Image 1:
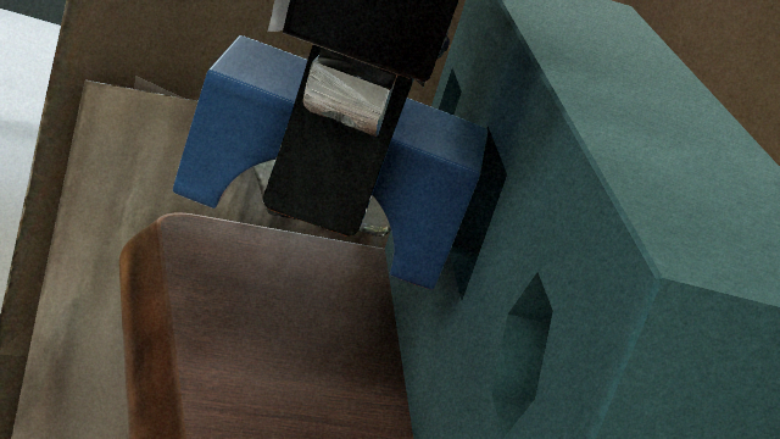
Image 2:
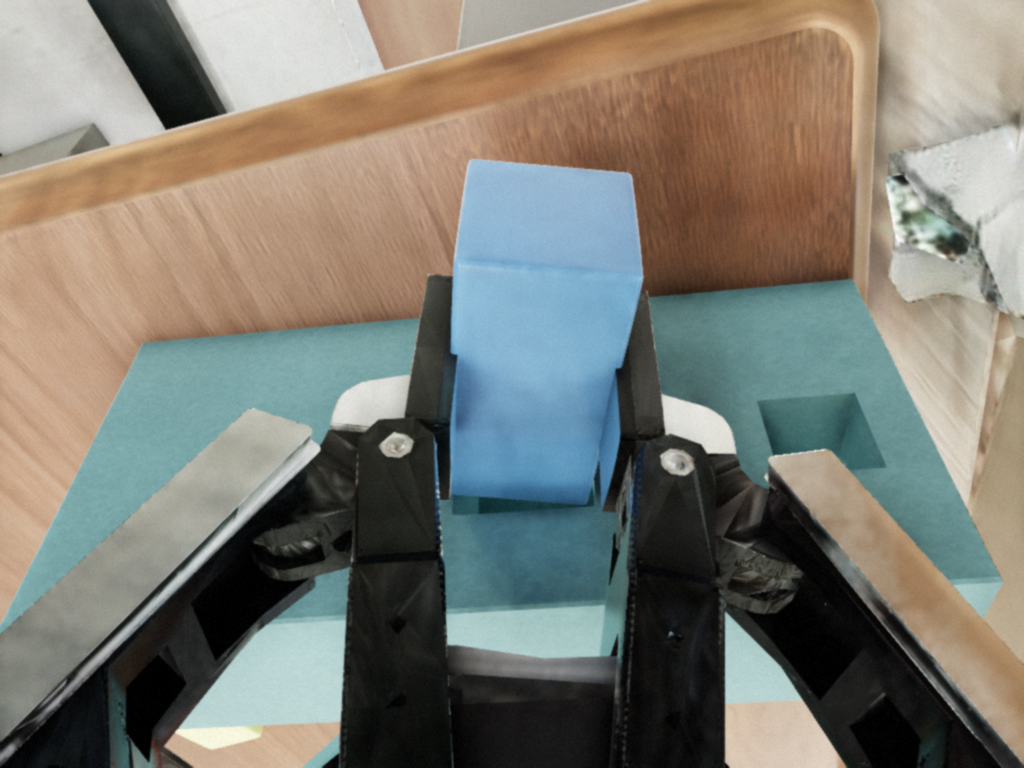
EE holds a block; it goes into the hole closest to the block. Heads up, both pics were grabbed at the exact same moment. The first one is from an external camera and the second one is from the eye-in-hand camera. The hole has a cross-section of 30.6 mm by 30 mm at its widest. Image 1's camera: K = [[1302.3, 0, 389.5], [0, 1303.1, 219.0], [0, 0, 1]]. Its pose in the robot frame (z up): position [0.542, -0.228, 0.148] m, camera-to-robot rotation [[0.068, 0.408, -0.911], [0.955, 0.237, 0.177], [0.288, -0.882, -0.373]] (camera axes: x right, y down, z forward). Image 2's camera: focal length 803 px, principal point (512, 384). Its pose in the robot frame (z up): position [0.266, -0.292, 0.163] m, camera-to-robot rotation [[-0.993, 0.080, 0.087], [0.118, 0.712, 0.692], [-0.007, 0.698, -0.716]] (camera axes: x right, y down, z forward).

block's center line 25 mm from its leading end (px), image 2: (529, 364)
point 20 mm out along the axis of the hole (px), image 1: (388, 189)
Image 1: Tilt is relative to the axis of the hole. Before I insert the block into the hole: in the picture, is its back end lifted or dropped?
Lifted
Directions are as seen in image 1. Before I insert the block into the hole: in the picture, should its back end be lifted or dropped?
Dropped
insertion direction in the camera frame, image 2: [0.12, 0.71, 0.69]
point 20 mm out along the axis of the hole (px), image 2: (512, 389)
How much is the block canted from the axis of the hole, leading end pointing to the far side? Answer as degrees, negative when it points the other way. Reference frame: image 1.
-9.4
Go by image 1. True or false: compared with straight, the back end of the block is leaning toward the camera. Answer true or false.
false
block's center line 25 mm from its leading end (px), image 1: (355, 169)
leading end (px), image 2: (519, 445)
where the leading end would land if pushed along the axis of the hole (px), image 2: (521, 454)
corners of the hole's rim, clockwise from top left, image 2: (458, 409), (586, 399), (596, 506), (451, 516)
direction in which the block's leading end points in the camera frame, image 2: [-0.07, 0.69, 0.72]
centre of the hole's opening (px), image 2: (522, 454)
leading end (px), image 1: (462, 208)
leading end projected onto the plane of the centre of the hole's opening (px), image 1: (475, 211)
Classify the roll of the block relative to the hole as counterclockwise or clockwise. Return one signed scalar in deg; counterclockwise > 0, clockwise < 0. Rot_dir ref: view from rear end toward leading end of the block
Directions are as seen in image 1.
-2.5
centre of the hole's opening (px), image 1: (475, 211)
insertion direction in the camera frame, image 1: [0.96, 0.24, 0.18]
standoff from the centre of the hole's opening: 0.31 cm
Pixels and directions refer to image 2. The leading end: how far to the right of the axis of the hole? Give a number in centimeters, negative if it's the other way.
-0.04
